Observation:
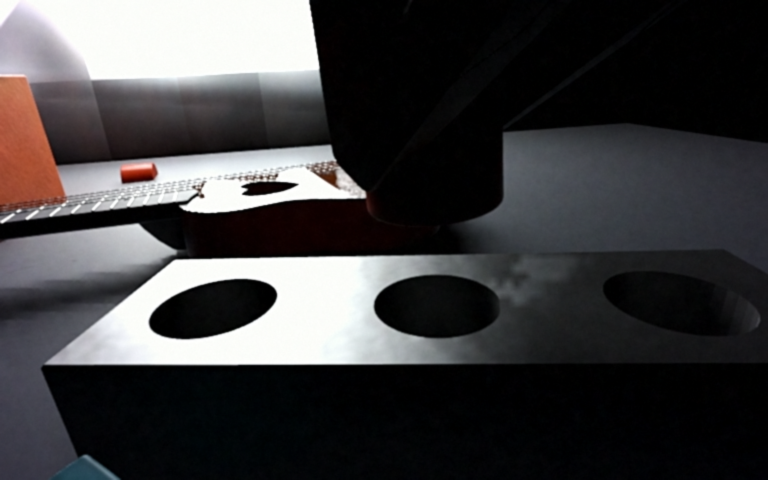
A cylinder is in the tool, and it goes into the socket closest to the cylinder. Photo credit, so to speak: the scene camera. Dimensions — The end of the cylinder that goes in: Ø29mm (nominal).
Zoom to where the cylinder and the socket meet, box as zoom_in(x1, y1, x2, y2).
zoom_in(280, 70, 590, 380)
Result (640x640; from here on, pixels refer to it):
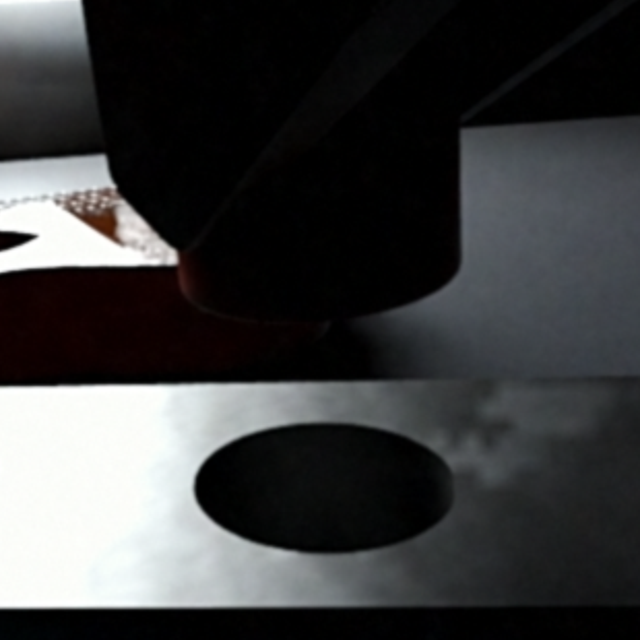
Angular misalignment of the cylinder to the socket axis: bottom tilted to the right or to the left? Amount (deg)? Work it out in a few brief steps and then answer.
Bottom at (319, 276)
10 mm back along its center line: (311, 182)
If it were straight, that would be at (318, 180)
The difference has a component of 6.8 px to the left
At about 10.0 px/mm, that's 6.8 / 10.0 = 0.7 mm
Its tail end leans asin(0.7 / 10) = 4° that way, so its bottom points to the right
So: Right, 4 degrees
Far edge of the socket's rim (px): (322, 421)
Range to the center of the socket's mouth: 10.2 cm
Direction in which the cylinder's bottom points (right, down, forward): [0.12, 0.92, 0.38]
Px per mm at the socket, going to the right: 8.8
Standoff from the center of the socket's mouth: 23.9 mm
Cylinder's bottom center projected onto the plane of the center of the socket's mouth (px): (320, 476)
